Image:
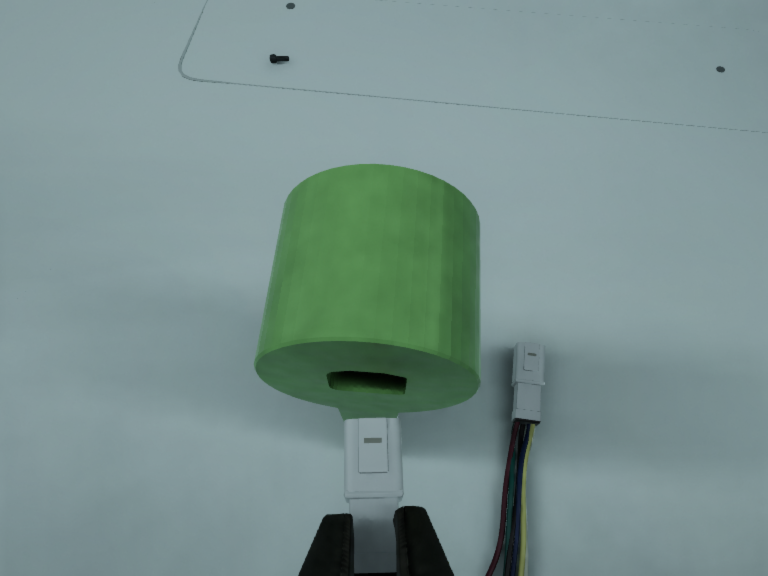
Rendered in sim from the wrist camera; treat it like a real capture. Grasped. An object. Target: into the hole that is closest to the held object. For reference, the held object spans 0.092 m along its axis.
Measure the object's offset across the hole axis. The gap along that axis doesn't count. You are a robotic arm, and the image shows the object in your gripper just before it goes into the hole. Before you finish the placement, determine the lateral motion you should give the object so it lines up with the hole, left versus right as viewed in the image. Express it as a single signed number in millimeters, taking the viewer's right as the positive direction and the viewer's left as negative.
-1.9 mm

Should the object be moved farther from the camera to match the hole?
Yes

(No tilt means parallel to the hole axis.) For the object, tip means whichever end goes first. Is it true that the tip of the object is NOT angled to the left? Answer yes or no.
no
